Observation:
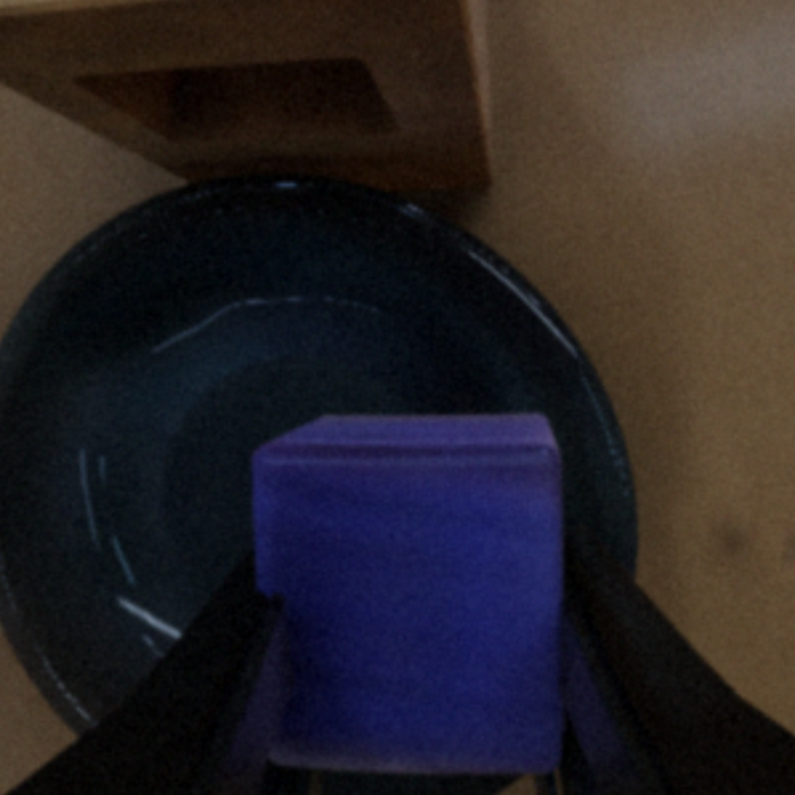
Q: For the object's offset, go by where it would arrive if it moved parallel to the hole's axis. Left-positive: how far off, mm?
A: -16.6 mm
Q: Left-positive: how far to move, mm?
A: 16.6 mm
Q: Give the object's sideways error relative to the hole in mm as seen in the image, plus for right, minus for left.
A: +16.6 mm
